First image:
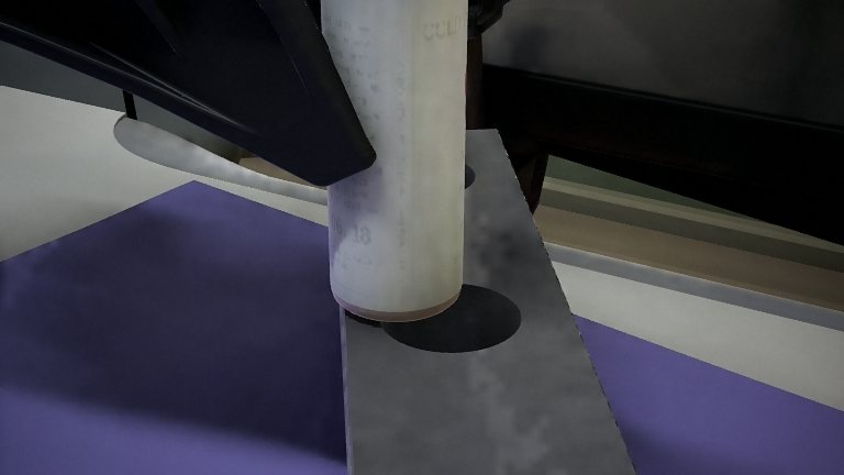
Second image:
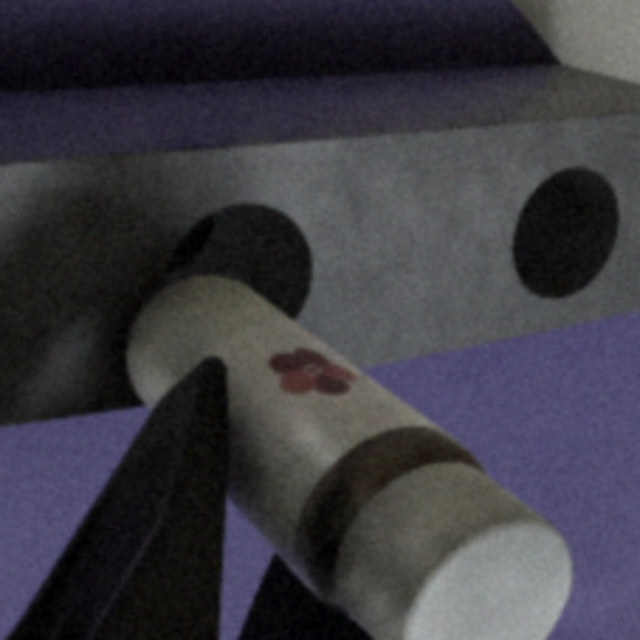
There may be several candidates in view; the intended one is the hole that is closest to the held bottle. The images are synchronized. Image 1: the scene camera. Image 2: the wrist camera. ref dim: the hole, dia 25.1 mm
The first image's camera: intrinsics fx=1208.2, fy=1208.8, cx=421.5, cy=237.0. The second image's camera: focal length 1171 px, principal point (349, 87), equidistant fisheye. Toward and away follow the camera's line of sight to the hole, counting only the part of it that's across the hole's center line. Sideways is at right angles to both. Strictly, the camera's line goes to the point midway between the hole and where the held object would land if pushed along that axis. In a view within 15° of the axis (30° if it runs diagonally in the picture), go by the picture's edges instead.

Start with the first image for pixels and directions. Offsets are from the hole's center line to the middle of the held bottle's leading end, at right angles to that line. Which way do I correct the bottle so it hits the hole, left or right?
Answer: right

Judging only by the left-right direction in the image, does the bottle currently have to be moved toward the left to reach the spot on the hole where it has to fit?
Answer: No

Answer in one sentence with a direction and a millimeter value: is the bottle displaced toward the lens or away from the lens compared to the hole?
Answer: It is displaced 6.9 mm away from the lens.
